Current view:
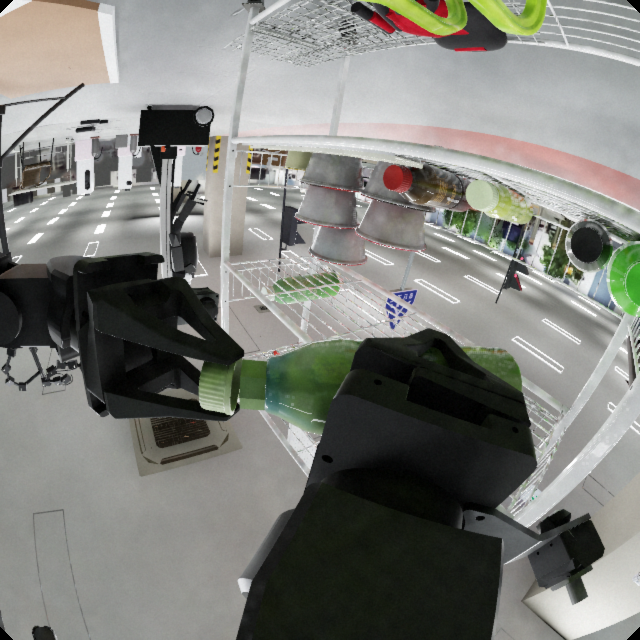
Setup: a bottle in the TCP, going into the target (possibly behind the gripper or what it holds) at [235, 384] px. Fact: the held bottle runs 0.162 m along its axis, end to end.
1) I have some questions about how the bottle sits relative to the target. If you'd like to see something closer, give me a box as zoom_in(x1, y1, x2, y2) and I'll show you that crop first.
zoom_in(210, 290, 370, 450)
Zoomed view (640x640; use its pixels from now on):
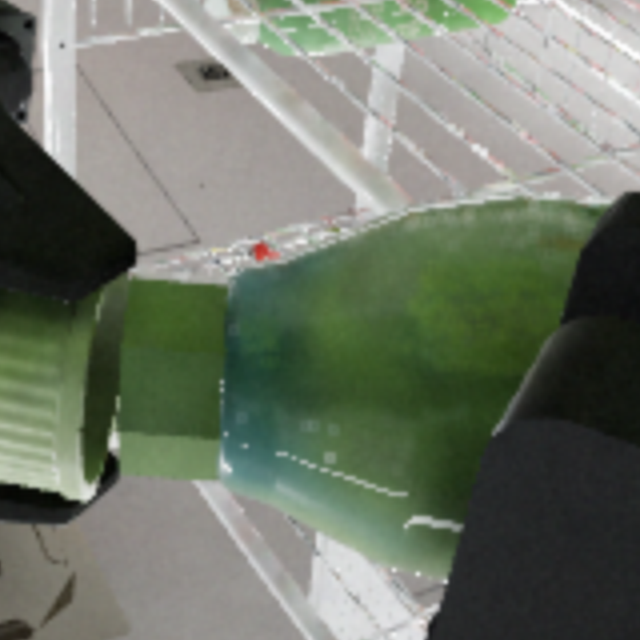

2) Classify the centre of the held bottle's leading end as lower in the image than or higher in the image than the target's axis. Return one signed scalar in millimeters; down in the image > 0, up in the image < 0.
-1.6

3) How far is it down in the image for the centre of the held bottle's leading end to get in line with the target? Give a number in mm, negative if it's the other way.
1.6

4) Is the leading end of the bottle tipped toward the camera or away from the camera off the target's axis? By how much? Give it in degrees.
toward, 4 deg

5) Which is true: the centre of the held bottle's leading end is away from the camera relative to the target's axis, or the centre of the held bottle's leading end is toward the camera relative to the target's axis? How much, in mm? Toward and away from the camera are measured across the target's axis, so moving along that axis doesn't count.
Can't tell exactly from this view: probably between 10.0 mm toward and 4.0 mm away. A closer look or another angle would help.

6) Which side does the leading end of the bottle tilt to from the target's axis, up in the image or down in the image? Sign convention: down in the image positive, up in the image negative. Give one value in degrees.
4
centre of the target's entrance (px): [103, 378]
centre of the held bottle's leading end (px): [127, 369]
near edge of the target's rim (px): [83, 375]
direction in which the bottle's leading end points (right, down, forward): [-0.98, -0.08, -0.16]
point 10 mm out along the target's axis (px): [179, 389]
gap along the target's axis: 3.2 mm
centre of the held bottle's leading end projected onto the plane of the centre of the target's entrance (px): [102, 365]
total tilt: 6 deg
